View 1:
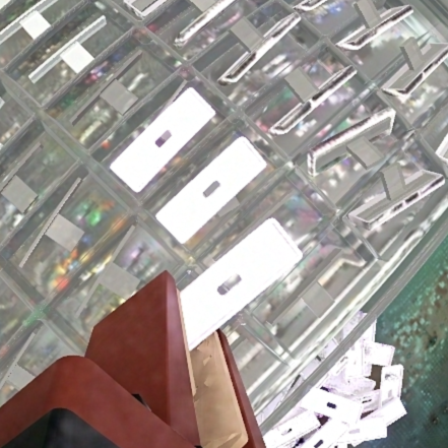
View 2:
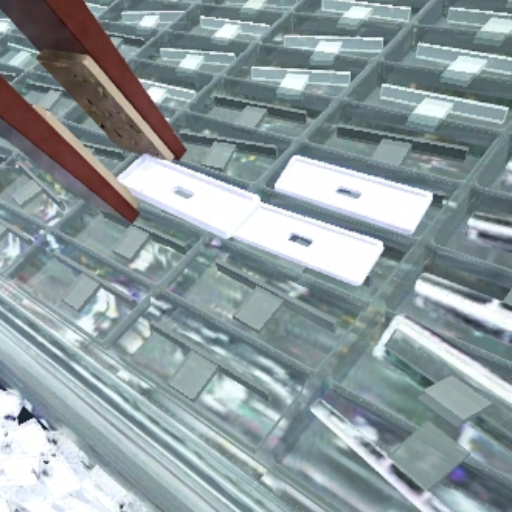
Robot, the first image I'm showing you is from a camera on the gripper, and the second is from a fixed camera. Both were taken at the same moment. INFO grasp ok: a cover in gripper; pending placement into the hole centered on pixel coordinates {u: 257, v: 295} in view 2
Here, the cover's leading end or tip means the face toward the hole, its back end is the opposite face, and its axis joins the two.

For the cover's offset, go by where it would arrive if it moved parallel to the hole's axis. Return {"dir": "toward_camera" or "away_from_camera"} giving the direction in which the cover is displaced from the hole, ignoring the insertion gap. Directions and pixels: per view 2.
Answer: {"dir": "away_from_camera"}
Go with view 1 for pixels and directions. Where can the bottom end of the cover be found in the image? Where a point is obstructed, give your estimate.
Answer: [228, 283]
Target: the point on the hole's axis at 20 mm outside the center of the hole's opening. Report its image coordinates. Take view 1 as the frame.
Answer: [284, 231]
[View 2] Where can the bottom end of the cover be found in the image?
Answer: [183, 196]
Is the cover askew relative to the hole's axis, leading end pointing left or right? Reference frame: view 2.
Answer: Right
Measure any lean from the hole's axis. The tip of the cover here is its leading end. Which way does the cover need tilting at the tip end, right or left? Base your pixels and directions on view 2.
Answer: Left
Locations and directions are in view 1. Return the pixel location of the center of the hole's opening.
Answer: [268, 237]
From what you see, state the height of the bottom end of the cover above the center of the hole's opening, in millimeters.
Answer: 25
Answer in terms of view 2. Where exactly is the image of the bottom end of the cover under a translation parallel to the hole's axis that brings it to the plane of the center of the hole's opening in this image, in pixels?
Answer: [192, 260]
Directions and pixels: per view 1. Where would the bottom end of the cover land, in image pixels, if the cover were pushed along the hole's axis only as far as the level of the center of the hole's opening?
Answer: [219, 281]
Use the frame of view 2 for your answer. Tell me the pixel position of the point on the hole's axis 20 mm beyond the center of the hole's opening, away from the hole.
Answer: [256, 243]
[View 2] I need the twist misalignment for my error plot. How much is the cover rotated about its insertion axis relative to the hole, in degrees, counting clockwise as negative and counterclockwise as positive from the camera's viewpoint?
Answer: -5°
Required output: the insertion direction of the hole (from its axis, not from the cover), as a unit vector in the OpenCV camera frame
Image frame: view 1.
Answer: [-0.08, -0.06, 0.99]
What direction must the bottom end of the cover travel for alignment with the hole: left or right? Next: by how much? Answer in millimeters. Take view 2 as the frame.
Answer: 15 mm right
